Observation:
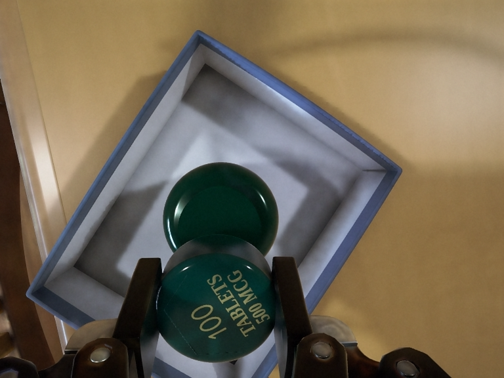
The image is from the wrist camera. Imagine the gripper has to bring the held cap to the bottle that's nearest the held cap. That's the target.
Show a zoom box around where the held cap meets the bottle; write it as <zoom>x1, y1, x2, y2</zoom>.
<zoom>150, 118, 410, 378</zoom>
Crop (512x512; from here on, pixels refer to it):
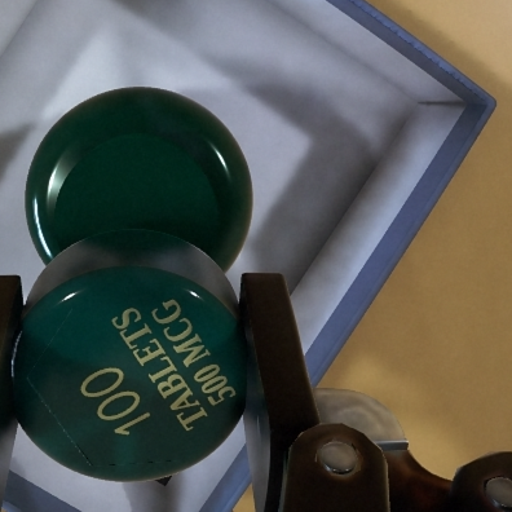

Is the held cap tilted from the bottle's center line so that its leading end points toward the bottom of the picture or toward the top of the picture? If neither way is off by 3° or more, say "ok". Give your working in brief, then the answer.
Leading end at (133, 328)
10 mm back along its center line: (131, 358)
If it were straight, that would be at (131, 345)
The difference has a component of 13.2 px toward the bottom of the picture
At about 5.81 px/mm, that's 13.2 / 5.81 = 2.3 mm
Its tail end leans asin(2.3 / 10) = 13° that way, so its leading end points toward the top of the picture
Answer: up

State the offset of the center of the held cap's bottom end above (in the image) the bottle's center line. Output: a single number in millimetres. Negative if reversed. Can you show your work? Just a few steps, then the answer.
Leading end at (133, 328), bottle at (136, 219)
Gap along the axis ≈ 6.9 mm
Pushed straight on, it lands at (134, 317)
Its miss has a component of 97.3 px toward the bottom of the picture
Scale that way ≈ 5.22 px/mm
Offset = 97.3 / 5.22 = 18.6 mm
Answer: -18.6
